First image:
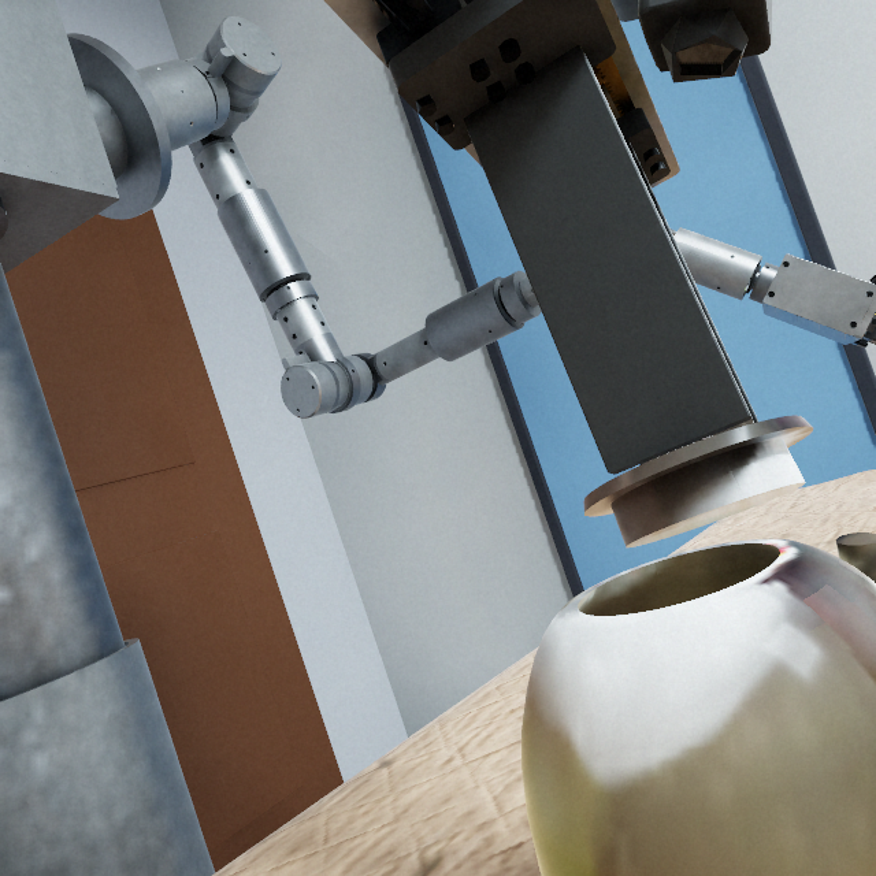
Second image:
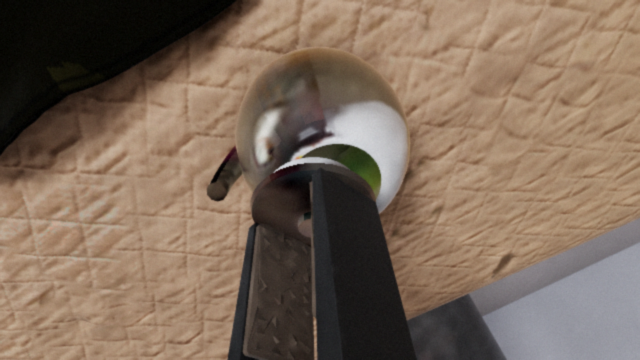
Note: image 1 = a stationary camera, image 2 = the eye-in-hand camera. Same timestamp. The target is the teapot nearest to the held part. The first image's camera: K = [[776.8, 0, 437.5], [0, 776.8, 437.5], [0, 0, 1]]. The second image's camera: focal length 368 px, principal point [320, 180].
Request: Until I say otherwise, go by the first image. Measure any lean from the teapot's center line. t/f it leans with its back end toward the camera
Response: false

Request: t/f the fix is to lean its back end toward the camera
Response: true

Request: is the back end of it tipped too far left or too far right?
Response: left

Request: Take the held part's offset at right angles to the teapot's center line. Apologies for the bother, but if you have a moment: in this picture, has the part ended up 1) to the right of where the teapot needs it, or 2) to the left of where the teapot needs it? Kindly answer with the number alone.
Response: 1
